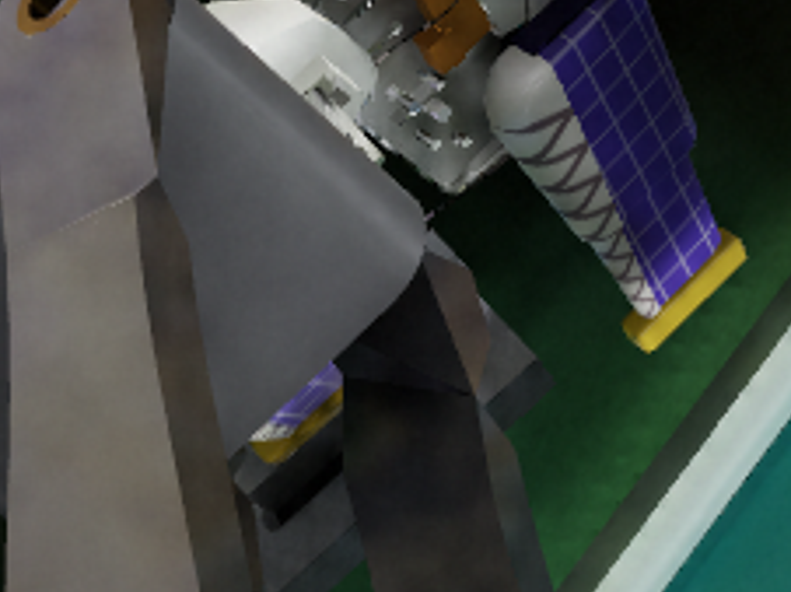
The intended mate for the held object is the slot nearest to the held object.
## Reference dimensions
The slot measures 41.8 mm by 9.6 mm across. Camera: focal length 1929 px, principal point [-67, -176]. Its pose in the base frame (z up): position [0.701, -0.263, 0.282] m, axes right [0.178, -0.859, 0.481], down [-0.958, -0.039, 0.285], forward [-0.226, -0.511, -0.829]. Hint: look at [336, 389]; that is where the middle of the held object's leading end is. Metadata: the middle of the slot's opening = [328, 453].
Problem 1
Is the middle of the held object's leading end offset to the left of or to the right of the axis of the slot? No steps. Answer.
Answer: right

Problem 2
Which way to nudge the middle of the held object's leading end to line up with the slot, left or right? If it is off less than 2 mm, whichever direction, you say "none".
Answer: left

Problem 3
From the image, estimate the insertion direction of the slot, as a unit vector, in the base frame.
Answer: [-0.51, -0.77, -0.37]

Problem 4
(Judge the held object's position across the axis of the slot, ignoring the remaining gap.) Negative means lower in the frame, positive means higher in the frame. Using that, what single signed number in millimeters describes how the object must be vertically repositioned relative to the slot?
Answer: -10 mm

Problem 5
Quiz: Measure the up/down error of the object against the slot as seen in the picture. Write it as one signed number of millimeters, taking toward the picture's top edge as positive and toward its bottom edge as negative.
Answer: +10 mm

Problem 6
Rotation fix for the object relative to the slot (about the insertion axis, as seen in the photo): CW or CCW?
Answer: CCW

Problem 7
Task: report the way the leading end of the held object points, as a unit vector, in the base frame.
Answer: [-0.41, -0.81, -0.42]

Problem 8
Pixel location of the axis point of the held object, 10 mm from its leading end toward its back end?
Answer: [324, 387]

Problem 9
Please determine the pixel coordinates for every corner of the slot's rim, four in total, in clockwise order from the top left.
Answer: [242, 499], [384, 371], [414, 405], [271, 536]

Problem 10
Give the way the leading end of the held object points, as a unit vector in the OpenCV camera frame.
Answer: [0.42, 0.30, 0.85]

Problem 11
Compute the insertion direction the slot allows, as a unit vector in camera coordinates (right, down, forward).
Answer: [0.39, 0.41, 0.82]

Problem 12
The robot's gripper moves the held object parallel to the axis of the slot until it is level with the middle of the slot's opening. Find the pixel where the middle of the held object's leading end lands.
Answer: [352, 402]

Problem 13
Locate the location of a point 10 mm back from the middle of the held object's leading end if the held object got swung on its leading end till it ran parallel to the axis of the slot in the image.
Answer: [325, 381]

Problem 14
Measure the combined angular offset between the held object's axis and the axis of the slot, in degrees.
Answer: 7
